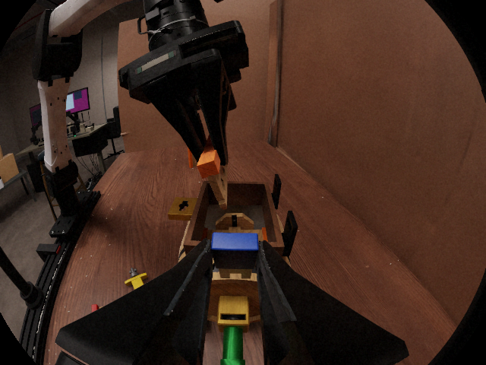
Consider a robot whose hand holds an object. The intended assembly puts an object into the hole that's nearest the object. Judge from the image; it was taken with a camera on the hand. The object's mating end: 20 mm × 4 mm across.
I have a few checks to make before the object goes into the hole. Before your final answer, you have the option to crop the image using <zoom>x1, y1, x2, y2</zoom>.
<zoom>160, 185, 340, 365</zoom>
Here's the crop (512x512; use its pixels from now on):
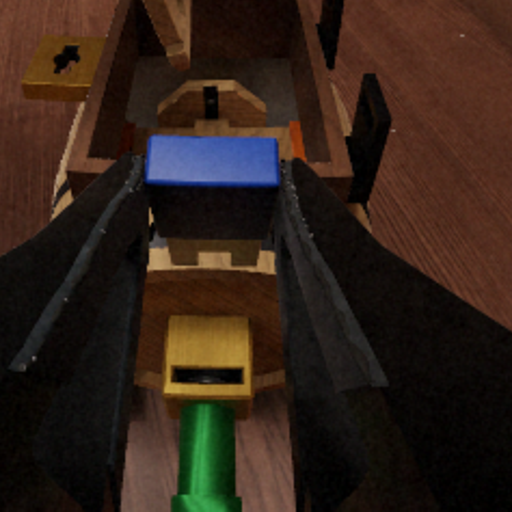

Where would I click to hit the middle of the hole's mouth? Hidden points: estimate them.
x=207, y=375

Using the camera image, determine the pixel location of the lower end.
x=214, y=263

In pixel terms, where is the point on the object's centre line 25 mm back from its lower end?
x=213, y=222

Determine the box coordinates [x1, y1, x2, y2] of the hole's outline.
[172, 366, 243, 383]

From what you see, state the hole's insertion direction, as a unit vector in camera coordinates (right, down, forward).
[-0.03, 0.87, 0.48]

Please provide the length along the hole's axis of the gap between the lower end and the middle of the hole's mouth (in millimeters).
54

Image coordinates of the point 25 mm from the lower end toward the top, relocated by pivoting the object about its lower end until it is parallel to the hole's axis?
x=214, y=199

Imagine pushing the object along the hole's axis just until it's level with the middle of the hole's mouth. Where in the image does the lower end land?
x=214, y=348

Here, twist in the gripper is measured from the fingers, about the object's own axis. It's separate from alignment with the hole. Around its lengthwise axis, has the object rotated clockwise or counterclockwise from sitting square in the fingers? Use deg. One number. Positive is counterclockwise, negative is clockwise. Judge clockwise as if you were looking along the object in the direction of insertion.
1

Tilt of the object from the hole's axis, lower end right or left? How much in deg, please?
1 deg right

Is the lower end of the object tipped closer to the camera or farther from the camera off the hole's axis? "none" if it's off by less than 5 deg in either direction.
farther

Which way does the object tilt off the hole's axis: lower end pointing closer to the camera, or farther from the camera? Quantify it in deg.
13 deg farther

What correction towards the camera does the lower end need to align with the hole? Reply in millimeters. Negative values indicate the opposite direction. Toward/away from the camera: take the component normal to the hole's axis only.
10

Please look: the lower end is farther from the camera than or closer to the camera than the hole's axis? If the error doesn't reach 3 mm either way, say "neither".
farther

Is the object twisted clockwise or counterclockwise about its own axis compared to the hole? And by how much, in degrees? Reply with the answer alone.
0 deg

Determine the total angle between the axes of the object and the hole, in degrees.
13
